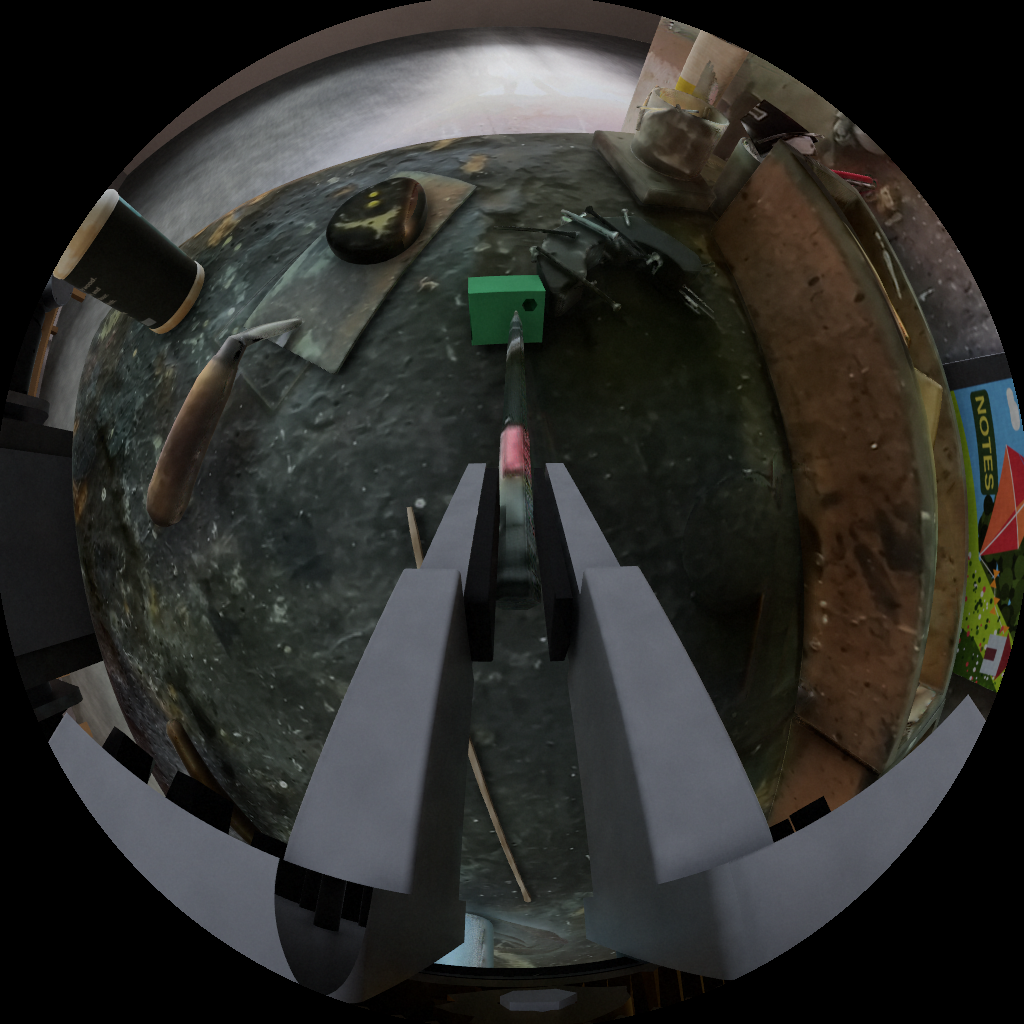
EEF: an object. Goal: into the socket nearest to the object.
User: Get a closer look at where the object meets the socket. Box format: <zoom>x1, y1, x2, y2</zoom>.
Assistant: <zoom>460, 260, 560, 360</zoom>
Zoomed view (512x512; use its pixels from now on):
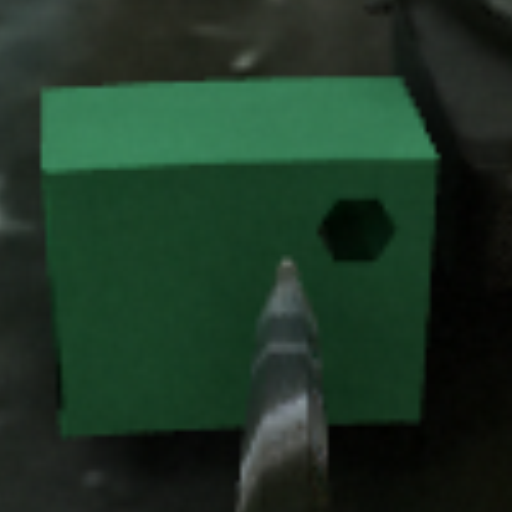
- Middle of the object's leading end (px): [287, 264]
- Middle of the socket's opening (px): [356, 230]
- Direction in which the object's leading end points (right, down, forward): [0.01, -0.85, 0.53]
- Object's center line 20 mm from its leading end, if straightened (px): [313, 367]
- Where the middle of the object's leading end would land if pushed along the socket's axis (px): [269, 196]
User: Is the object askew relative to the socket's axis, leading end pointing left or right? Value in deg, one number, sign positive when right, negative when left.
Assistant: 6
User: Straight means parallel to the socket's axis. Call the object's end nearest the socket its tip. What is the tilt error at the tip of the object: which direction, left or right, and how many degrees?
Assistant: Right, 6°
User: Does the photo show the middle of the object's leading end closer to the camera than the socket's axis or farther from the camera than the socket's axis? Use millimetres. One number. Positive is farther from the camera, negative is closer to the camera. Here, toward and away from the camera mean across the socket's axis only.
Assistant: -6.2
